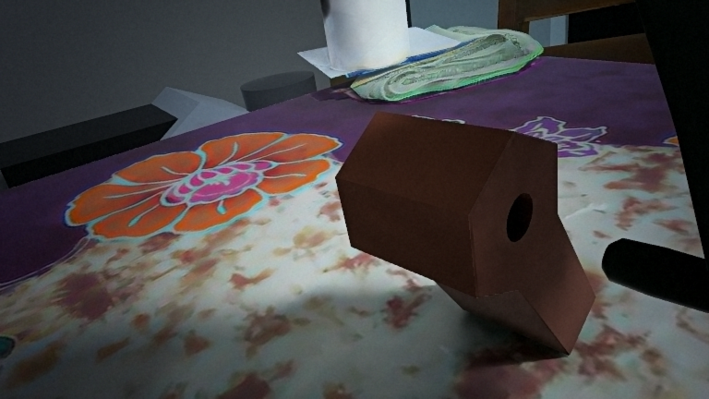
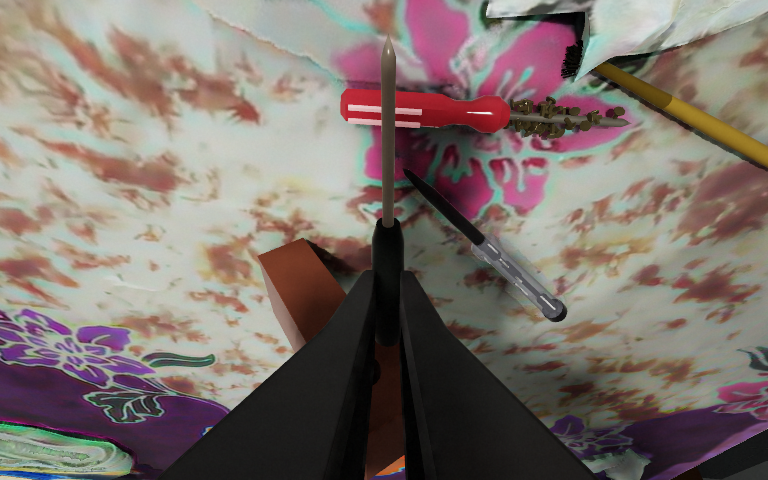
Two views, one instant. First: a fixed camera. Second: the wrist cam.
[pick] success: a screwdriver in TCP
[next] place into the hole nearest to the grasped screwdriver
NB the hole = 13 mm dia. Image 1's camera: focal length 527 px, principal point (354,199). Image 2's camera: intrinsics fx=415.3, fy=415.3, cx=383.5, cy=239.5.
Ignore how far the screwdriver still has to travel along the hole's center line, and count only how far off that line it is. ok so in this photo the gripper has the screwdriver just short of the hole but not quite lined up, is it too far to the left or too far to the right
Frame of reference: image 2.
too far to the right

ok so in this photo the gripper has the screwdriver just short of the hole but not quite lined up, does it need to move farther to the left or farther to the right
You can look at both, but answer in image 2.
farther to the left

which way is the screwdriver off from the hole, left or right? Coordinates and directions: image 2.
right

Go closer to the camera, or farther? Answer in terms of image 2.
Farther.

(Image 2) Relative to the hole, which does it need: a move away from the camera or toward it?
away

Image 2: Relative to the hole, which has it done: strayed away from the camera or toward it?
toward
